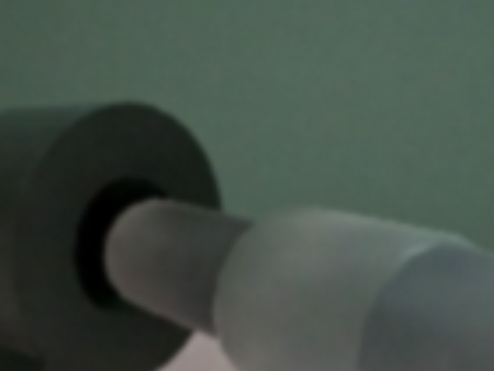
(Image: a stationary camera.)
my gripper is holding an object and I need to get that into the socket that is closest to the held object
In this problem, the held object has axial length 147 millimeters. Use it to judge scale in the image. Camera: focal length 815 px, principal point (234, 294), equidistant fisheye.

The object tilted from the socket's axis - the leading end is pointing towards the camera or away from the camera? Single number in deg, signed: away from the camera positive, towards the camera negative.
10.9
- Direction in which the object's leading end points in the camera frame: [-0.62, -0.22, 0.75]
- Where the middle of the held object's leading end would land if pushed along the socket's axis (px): (122, 246)
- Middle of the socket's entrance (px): (130, 246)
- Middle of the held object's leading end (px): (145, 250)
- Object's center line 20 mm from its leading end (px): (278, 294)
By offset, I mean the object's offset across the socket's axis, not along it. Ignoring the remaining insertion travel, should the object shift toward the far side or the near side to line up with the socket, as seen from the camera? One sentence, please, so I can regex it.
It should shift toward the far side.
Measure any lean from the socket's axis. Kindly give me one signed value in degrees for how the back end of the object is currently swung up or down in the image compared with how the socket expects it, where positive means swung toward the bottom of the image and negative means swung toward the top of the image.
+5.3°
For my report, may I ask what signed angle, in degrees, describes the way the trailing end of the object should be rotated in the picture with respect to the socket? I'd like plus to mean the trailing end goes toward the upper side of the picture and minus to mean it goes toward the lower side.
+5.3°
